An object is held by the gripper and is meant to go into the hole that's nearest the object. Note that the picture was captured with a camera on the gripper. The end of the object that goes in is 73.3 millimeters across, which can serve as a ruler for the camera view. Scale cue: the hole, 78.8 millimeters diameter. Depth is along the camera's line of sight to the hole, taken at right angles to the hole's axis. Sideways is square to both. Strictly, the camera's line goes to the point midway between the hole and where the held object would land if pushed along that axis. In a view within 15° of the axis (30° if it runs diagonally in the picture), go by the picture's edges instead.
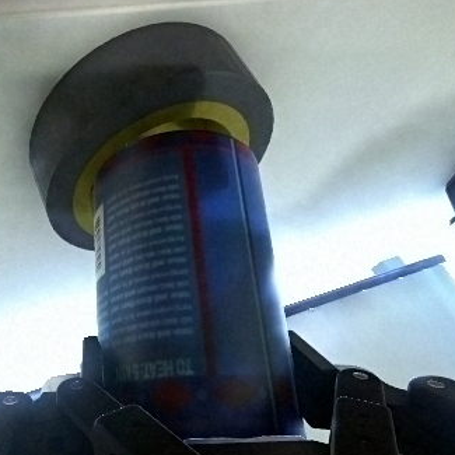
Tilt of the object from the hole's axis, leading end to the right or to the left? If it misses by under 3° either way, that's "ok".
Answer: Right

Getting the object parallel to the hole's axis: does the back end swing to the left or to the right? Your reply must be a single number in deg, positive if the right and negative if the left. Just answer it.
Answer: 19

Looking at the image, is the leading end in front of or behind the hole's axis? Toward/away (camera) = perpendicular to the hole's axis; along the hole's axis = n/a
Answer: In front

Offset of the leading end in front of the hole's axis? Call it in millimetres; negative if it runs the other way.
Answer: 16
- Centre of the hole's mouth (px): [161, 183]
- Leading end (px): [173, 184]
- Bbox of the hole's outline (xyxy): [88, 117, 234, 231]
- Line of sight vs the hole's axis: 56°
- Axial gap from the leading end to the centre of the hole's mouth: 15 mm
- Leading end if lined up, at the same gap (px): [173, 205]
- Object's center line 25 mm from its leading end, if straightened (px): [196, 228]
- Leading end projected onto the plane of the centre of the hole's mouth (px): [161, 161]
